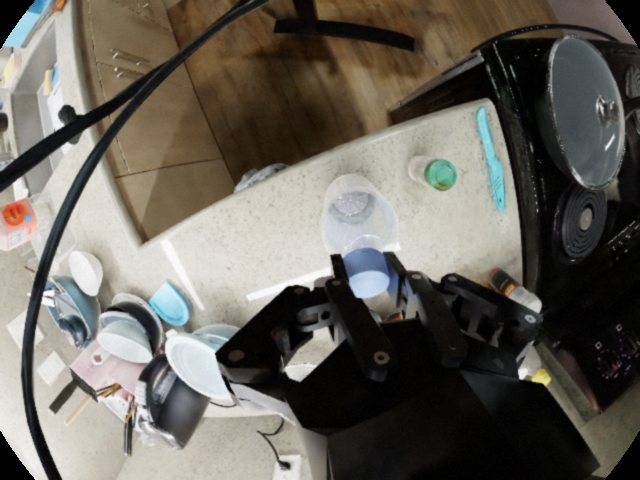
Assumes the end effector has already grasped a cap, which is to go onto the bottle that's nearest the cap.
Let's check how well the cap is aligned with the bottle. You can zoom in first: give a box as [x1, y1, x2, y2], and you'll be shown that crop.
[310, 230, 410, 330]
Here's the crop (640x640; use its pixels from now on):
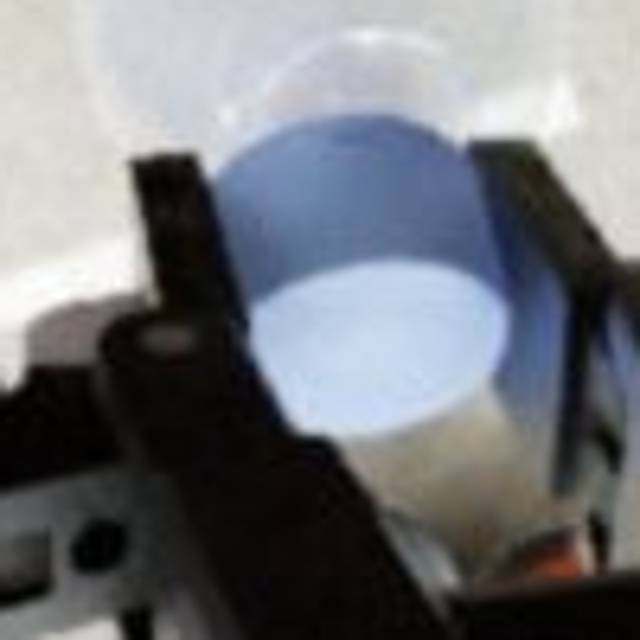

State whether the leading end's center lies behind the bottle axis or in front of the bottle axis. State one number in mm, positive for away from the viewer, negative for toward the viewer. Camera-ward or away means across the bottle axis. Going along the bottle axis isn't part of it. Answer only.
-6.8

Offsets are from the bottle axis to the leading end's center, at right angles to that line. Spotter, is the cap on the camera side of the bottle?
Yes

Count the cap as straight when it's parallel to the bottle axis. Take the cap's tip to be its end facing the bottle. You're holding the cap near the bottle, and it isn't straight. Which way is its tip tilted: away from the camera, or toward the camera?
toward

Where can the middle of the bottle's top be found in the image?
[377, 199]

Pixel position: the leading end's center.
[337, 213]

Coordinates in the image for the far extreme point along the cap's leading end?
[361, 297]

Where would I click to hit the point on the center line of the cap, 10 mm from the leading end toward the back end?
[352, 289]

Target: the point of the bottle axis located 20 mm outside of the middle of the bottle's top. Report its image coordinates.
[400, 281]

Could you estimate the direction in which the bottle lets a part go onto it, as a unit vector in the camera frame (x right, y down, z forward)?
[0.06, -0.34, 0.94]

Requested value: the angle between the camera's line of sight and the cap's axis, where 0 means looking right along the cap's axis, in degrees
50

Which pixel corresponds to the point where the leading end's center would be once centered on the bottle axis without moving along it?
[394, 258]

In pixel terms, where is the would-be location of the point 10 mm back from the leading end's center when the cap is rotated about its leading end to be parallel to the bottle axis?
[346, 256]

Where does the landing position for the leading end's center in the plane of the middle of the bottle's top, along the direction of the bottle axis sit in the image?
[325, 156]
